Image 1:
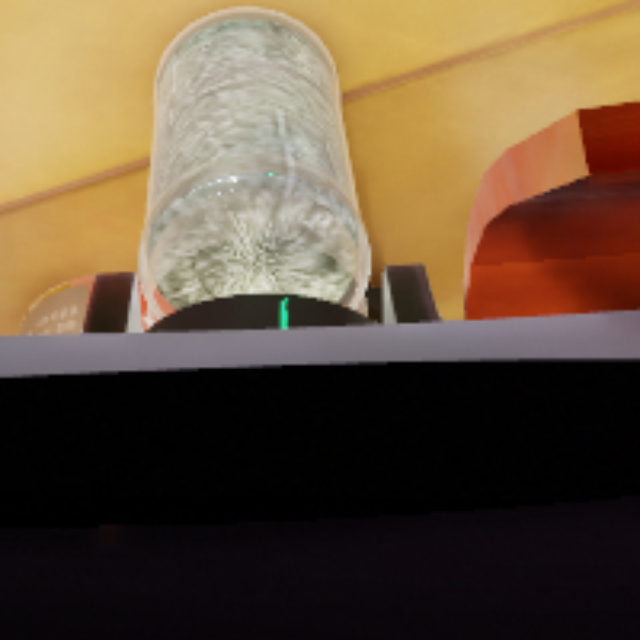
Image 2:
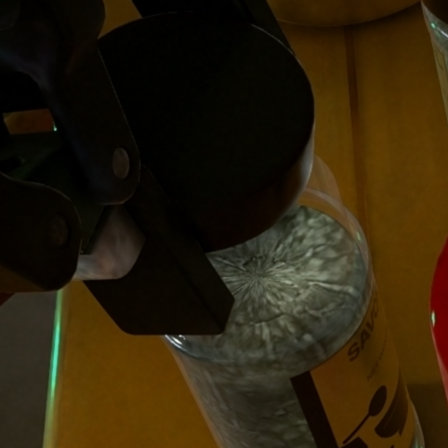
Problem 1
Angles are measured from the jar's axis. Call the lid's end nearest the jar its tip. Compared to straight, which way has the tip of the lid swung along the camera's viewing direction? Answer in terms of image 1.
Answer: Toward the camera
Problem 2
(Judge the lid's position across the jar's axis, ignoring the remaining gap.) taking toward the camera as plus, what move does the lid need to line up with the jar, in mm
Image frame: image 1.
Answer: -4.7 mm
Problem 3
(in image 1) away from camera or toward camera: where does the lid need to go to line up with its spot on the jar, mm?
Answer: away from camera, 4.7 mm
